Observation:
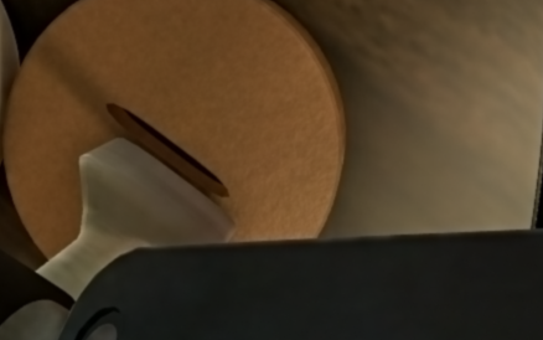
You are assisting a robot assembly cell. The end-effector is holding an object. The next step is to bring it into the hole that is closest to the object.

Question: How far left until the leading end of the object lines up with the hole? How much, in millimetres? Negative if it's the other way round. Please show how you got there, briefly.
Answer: Leading end at [176, 182], hole at [167, 150]
Gap along the axis ≈ 2.1 mm
Pushed straight in, it lands at [178, 181]
Its miss has a component of 11.0 px right
Scale that way ≈ 4.72 px/mm
Offset = 11.0 / 4.72 = 2.3 mm
Final answer: 2.3
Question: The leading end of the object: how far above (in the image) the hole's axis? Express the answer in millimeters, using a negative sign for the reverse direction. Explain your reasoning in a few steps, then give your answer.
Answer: Leading end at [176, 182], hole at [167, 150]
Gap along the axis ≈ 2.1 mm
Pushed straight in, it lands at [178, 181]
Its miss has a component of 31.1 px toward the bottom of the picture
Scale that way ≈ 4.76 px/mm
Offset = 31.1 / 4.76 = 6.5 mm
Final answer: -6.5
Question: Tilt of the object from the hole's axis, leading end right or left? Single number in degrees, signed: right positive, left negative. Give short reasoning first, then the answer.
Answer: Leading end at [176, 182]
50 mm back along its center line: [124, 229]
If it were straight, that would be at [127, 225]
The difference has a component of 3.4 px left
At about 5.88 px/mm, that's 3.4 / 5.88 = 0.6 mm
Its back end leans asin(0.6 / 50) = 1° that way, so its leading end points right
Final answer: 1
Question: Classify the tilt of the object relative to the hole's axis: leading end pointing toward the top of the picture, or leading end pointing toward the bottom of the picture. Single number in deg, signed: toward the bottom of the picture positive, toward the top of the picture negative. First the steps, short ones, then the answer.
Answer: Leading end at [176, 182]
50 mm back along its center line: [124, 229]
If it were straight, that would be at [127, 225]
The difference has a component of 4.3 px toward the bottom of the picture
At about 5.91 px/mm, that's 4.3 / 5.91 = 0.7 mm
Its back end leans asin(0.7 / 50) = 1° that way, so its leading end points toward the top of the picture
Final answer: -1
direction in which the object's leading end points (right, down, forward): [0.19, -0.21, 0.96]
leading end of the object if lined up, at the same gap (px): [165, 151]
